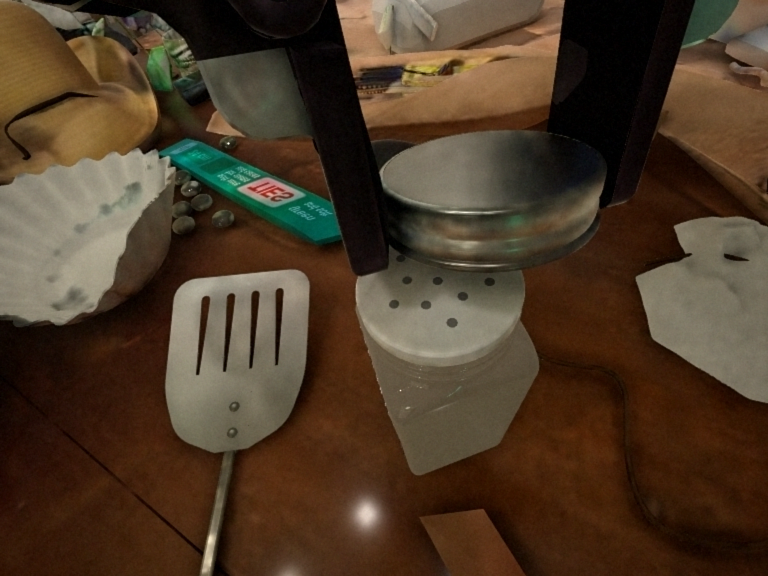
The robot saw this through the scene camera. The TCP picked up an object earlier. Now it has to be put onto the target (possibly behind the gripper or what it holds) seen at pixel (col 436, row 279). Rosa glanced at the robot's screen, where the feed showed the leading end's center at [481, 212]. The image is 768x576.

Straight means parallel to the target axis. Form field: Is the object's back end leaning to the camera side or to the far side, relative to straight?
The back end leans 14.3° to the far side.

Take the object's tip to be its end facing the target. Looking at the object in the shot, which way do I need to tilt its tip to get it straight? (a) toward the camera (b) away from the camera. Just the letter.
b

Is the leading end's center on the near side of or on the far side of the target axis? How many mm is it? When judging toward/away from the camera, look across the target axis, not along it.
10 mm to the far side

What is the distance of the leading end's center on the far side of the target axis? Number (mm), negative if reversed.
+10

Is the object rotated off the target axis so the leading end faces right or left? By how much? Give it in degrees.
2.5° right

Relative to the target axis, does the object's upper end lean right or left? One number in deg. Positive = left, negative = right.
+2.5

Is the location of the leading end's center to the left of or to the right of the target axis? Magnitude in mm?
9 mm right

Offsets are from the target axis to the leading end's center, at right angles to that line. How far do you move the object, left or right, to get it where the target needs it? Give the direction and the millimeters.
9 mm left

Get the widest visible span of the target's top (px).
170

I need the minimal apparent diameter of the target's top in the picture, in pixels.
132

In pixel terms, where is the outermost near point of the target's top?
[430, 356]

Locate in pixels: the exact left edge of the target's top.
[355, 276]

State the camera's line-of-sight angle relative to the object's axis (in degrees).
62.7

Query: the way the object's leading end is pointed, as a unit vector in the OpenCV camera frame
[0.15, 0.78, 0.61]

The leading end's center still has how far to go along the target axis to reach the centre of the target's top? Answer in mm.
11 mm

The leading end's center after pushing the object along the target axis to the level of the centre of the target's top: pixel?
[477, 248]

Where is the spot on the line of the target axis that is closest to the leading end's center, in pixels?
[435, 245]

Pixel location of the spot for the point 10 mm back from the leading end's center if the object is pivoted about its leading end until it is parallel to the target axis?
[485, 173]

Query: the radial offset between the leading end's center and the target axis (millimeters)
13
